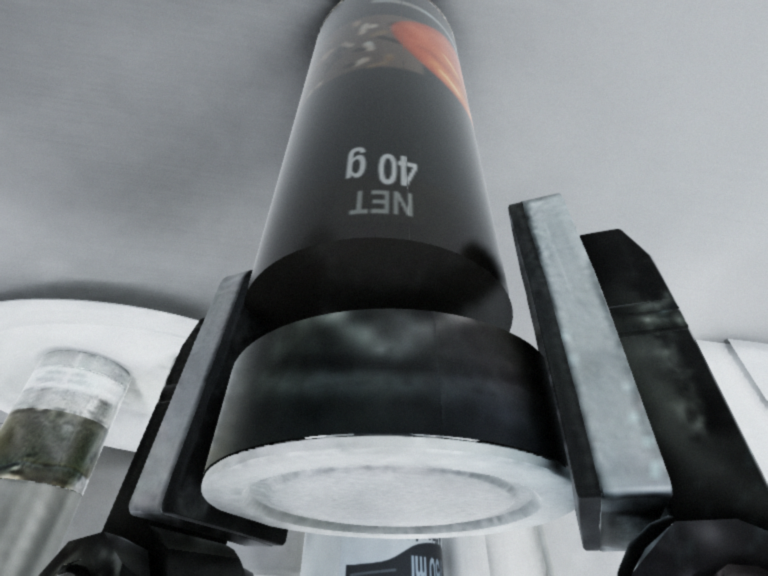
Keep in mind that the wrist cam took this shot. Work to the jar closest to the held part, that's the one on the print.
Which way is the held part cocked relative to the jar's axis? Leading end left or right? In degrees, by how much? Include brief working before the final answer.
Leading end at (391, 399)
10 mm back along its center line: (390, 481)
If it were straight, that would be at (390, 481)
The difference has a component of 0.2 px left
At about 8.63 px/mm, that's 0.2 / 8.63 = 0.0 mm
Its rear end leans asin(0.0 / 10) = 0° that way
Answer: 0°
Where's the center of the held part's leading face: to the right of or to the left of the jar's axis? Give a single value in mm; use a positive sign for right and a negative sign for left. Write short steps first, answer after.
Leading end at (391, 399), jar at (378, 330)
Gap along the axis ≈ 12.2 mm
Pushed straight on, it lands at (391, 321)
Its miss has a component of 13.4 px right
Scale that way ≈ 6.6 px/mm
Offset = 13.4 / 6.6 = 2.0 mm
Answer: +2.0
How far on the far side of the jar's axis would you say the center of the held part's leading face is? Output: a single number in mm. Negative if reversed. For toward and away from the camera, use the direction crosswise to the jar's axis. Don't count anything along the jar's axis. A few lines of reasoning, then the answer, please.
Leading end at (391, 399), jar at (378, 330)
Gap along the axis ≈ 12.2 mm
Pushed straight on, it lands at (391, 321)
Its miss has a component of 9.2 px to the near side
Scale that way ≈ 3.62 px/mm
Offset = 9.2 / 3.62 = 2.5 mm
Answer: -2.5
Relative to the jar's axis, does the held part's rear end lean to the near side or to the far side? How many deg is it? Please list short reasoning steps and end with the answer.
If it were straight, the held part would be seen about 67° from end-on
It's seen about 66° from end-on
Its rear end leans 67 - 66 = 1° to the near side, so its leading end points to the far side
Answer: 1° to the near side
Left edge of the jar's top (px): (246, 328)
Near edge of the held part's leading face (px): (395, 308)
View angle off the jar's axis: 58°
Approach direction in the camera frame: [0.02, -0.78, 0.62]
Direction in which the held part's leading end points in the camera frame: [0.02, -0.78, 0.63]
